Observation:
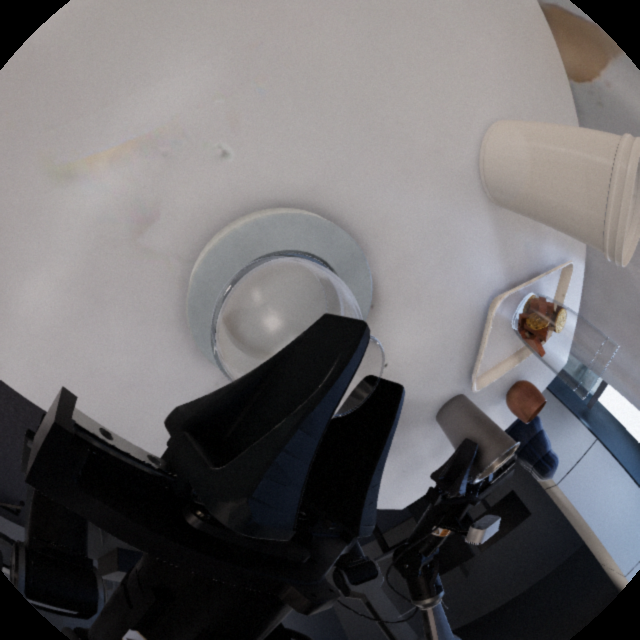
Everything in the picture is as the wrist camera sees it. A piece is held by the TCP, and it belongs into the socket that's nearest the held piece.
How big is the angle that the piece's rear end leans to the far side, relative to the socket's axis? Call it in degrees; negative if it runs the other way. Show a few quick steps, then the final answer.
Leading end at (274, 320)
20 mm back along its center line: (289, 332)
If it were straight, that would be at (281, 338)
The difference has a component of 2.1 px to the near side
At about 1.42 px/mm, that's 2.1 / 1.42 = 1.5 mm
Its rear end leans asin(1.5 / 20) = 4° that way, so its leading end points to the far side
So: -4
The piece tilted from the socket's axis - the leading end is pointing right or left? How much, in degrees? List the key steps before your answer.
Leading end at (274, 320)
20 mm back along its center line: (289, 332)
If it were straight, that would be at (281, 338)
The difference has a component of 9.9 px right
At about 1.77 px/mm, that's 9.9 / 1.77 = 5.6 mm
Its rear end leans asin(5.6 / 20) = 16° that way, so its leading end points left
So: Left, 16°
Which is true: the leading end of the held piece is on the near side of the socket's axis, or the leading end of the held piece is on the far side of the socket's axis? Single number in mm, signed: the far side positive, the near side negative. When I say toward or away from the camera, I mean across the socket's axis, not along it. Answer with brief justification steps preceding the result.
Leading end at (274, 320), socket at (285, 311)
Gap along the axis ≈ 12.7 mm
Pushed straight in, it lands at (270, 310)
Its miss has a component of 6.6 px to the near side
Scale that way ≈ 1.28 px/mm
Offset = 6.6 / 1.28 = 5.2 mm
So: -5.2
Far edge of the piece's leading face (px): (296, 365)
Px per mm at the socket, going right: 1.5
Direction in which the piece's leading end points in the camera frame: [-0.55, -0.32, 0.77]
